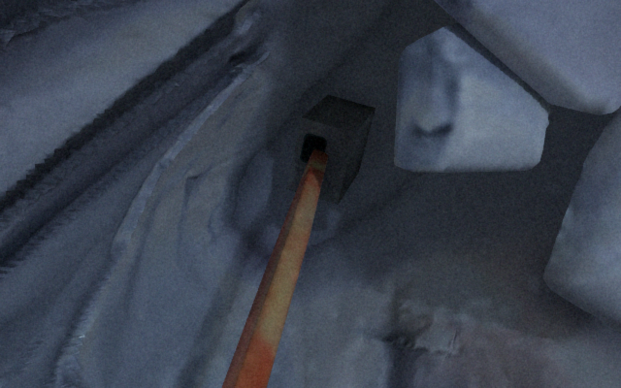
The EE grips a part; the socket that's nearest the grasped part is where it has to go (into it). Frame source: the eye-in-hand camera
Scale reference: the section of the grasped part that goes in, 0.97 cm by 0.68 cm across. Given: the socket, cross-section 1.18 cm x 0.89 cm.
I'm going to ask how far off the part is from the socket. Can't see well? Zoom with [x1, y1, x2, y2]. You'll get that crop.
[250, 90, 350, 190]
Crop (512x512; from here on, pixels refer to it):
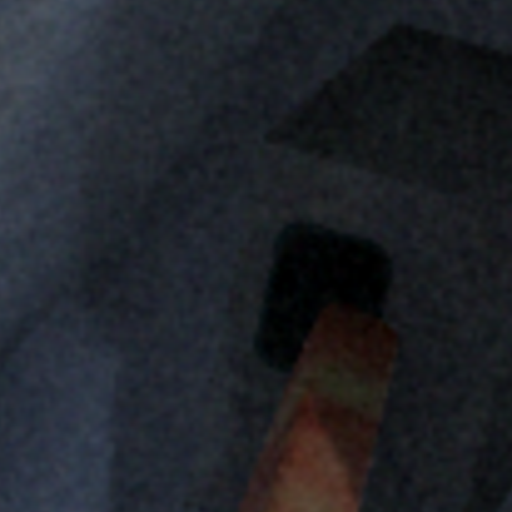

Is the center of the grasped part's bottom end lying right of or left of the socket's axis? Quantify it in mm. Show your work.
Leading end at (353, 336), socket at (323, 306)
Gap along the axis ≈ 3.4 mm
Pushed straight in, it lands at (363, 325)
Its miss has a component of 41.0 px right
Scale that way ≈ 11.74 px/mm
Offset = 41.0 / 11.74 = 3.5 mm
So: 3.5 mm right

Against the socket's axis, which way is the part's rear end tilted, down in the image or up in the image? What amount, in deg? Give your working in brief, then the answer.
Leading end at (353, 336)
30 mm back along its center line: (307, 478)
If it were straight, that would be at (254, 450)
The difference has a component of 24.9 px down in the image
At about 12.78 px/mm, that's 24.9 / 12.78 = 1.9 mm
Its rear end leans asin(1.9 / 30) = 4° that way, so its leading end points up in the image
So: 4° down

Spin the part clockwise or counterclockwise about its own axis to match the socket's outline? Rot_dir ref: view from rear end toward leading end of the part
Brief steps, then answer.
Across its leading end, its midline runs from (317, 316) to (389, 356)
Matched to the socket, that would run from (313, 327) to (394, 346)
So it's rolled about 17° clockwise
So: counterclockwise

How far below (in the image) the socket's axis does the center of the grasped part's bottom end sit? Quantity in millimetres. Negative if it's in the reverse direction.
+1.4

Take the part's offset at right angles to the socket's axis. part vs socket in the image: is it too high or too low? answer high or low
low

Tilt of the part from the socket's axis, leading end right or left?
left

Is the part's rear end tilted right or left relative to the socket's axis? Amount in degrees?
8° right
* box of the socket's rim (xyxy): [257, 224, 389, 386]
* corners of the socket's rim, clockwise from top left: (286, 224), (389, 254), (359, 386), (257, 356)
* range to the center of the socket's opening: 29.0 cm
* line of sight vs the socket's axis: 22°
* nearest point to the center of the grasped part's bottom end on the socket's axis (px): (312, 317)
